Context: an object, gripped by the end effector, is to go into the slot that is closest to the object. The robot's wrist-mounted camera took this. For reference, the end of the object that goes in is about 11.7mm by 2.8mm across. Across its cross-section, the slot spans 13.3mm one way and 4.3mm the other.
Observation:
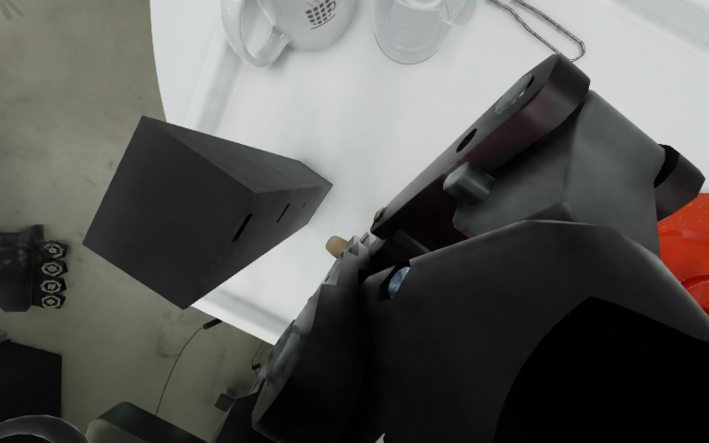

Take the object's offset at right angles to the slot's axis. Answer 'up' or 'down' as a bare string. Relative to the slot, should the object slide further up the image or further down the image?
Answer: down
